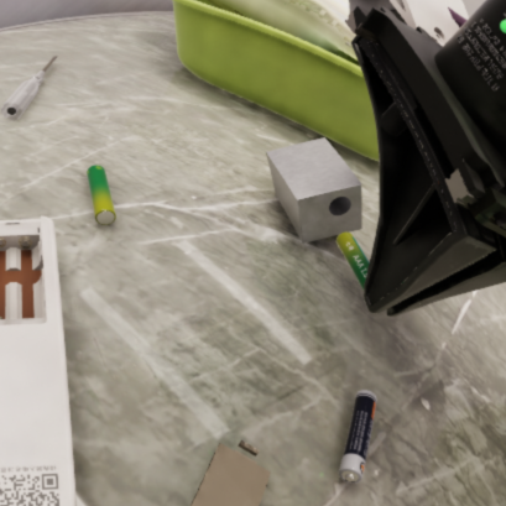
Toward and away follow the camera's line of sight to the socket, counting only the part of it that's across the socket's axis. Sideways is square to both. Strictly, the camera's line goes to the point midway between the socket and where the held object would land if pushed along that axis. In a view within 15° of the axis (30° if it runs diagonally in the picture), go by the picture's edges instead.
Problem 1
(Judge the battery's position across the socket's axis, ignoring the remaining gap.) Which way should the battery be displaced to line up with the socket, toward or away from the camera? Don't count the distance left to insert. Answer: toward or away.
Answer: toward
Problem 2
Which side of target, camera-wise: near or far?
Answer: Far.
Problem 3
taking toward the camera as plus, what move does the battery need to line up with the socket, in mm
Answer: +2.2 mm
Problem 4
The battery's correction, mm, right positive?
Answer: 7.7 mm
